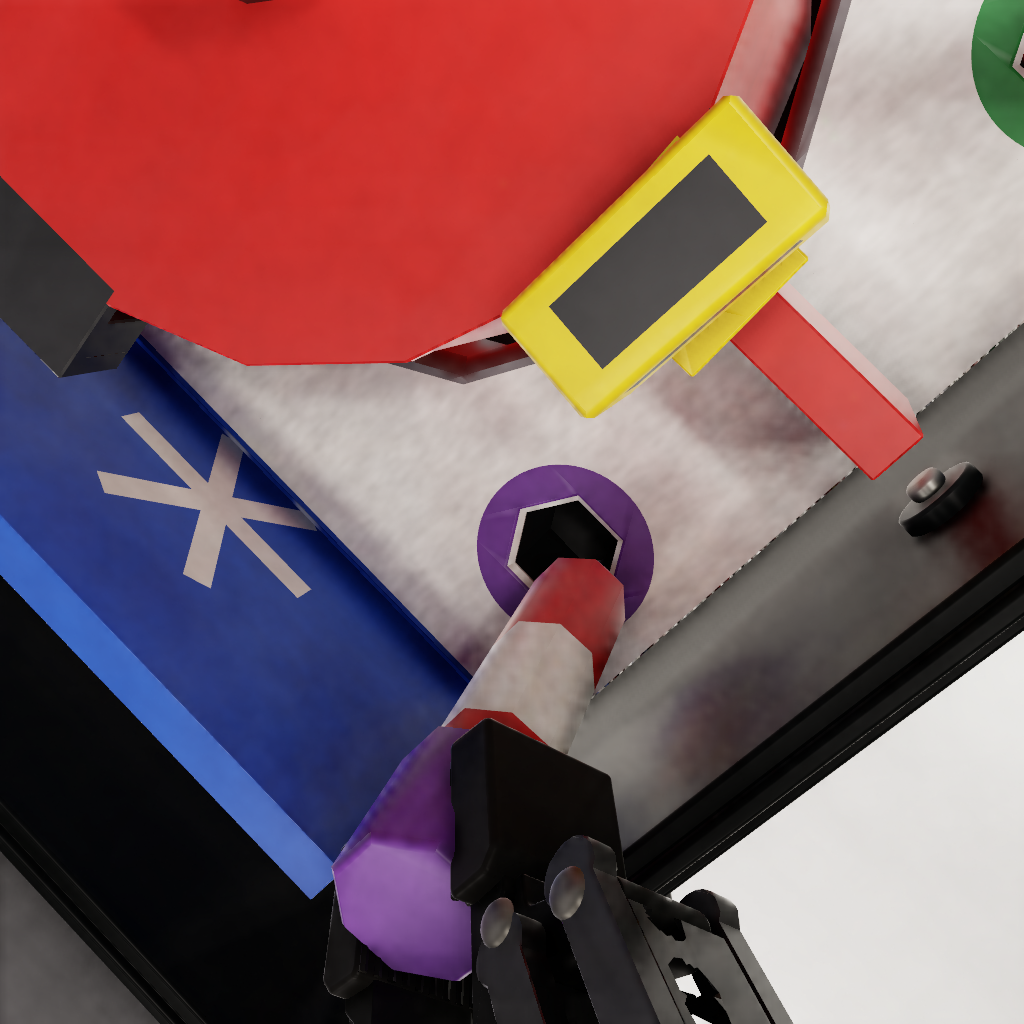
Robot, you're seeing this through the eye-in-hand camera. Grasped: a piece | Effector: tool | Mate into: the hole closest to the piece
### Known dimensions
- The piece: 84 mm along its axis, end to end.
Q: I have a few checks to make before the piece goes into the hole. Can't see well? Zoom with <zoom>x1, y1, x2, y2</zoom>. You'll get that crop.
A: <zoom>410, 440, 780, 810</zoom>
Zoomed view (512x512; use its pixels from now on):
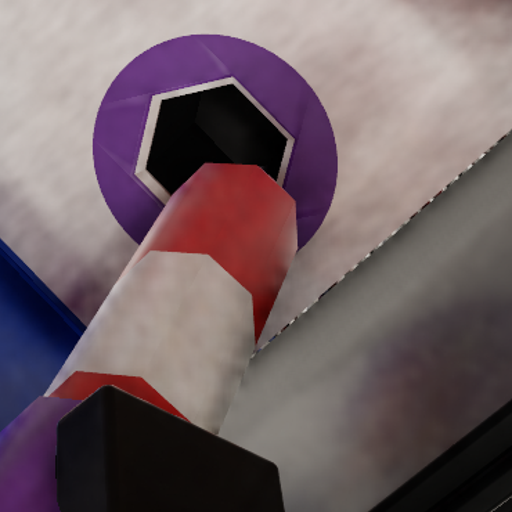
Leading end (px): [251, 189]
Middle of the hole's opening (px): [212, 158]
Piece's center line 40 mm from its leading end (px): [164, 354]
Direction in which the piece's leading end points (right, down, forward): [0.30, -0.37, 0.88]
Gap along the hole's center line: 1.2 mm
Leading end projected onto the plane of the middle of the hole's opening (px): [253, 187]
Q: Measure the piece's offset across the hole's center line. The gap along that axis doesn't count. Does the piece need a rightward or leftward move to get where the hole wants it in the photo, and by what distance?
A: Leftward, 5.6 mm
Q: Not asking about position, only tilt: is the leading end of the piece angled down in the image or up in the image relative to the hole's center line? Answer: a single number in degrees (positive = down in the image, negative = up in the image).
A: -8
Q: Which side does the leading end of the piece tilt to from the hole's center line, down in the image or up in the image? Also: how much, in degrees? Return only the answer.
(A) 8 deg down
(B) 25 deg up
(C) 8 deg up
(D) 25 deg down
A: C
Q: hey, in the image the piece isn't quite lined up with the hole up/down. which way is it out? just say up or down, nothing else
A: down
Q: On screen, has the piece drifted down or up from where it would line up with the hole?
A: Down
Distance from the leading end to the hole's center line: 6.5 mm
